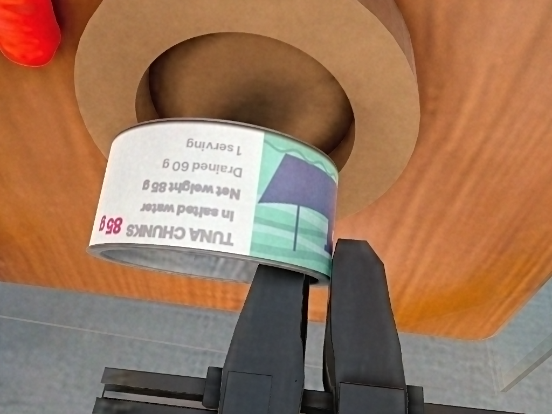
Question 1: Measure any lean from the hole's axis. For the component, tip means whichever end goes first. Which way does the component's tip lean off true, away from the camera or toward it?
Toward

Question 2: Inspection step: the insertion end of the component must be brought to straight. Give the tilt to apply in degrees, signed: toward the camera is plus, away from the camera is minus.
-25°

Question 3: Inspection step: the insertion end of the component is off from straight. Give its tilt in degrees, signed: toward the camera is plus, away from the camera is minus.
25°

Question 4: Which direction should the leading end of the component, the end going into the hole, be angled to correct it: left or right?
right

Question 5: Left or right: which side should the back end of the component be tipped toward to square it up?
Left

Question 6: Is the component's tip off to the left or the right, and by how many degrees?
The left, 5°

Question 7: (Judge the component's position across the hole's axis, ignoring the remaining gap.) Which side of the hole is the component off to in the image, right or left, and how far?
Left, 3 mm

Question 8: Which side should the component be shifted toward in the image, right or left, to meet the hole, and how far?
Right, 3 mm
